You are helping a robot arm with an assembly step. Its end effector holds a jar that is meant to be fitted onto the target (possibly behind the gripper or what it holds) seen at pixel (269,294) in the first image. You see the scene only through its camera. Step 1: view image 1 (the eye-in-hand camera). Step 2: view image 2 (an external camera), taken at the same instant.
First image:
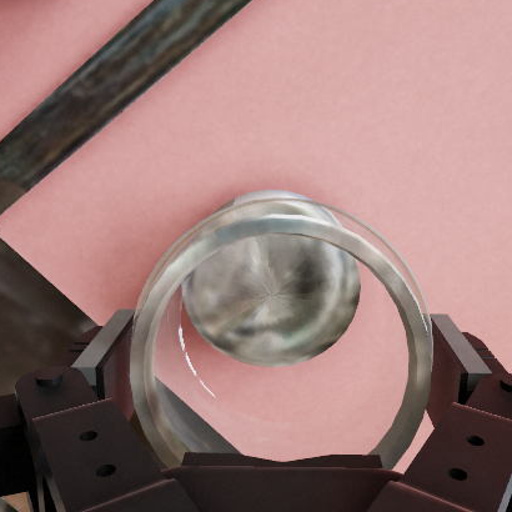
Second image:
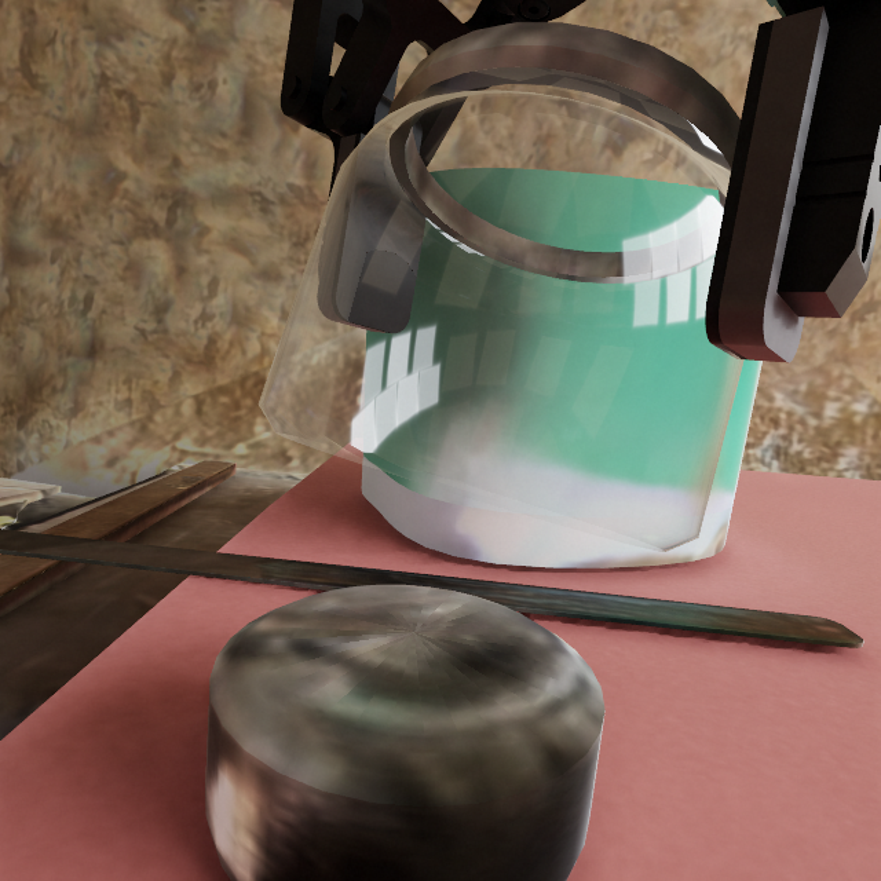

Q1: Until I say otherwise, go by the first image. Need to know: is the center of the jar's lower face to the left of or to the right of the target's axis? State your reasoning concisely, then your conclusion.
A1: Leading end at (284, 320), target at (269, 294)
Gap along the axis ≈ 27.7 mm
Pushed straight on, it lands at (285, 286)
Its miss has a component of 15.1 px to the right
Scale that way ≈ 2.64 px/mm
Offset = 15.1 / 2.64 = 5.7 mm
Answer: right
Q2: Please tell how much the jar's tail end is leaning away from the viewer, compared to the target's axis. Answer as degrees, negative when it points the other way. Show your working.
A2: If it were straight, the jar would be seen about 27° from end-on
It's seen about 10° from end-on
Its tail end leans 27 - 10 = 17° toward the viewer, so its leading end points away from the viewer
Answer: -17
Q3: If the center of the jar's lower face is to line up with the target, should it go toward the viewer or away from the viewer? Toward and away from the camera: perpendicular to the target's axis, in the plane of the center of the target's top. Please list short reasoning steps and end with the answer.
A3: The first image: leading end at (284, 320), target at (269, 294)
The second image: leading end at (465, 493), target at (414, 633)
Let g be the gap along the axis, d the offset away from the first image's camera, and s the offset to the right in the first image
s ≈ 5.7 mm
In the first image it looks 7.9 mm out along the axis: 0.42 g + 0.91 d - 0.03 s = 7.9
In the second image it looks 24.2 mm out along the axis: 0.9 g - 0.31 d - 0.31 s = 24.2
Solving: g = 27.5 mm, d = -3.8 mm
Answer: away
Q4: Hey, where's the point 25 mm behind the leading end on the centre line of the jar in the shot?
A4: (283, 335)
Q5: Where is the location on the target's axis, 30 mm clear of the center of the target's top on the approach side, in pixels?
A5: (265, 332)
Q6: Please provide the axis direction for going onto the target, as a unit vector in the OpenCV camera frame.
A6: [0.00, -0.33, 0.95]
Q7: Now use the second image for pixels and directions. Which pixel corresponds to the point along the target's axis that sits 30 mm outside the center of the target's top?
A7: (429, 475)
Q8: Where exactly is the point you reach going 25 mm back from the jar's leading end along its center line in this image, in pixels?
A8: (505, 360)
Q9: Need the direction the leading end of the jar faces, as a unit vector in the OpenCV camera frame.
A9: [-0.29, 0.95, -0.10]
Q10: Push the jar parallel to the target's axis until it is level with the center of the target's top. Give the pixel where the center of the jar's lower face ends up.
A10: (450, 640)
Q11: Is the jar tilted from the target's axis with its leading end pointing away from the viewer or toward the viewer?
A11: toward
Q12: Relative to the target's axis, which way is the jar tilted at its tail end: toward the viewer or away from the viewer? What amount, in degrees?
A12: away, 14 degrees
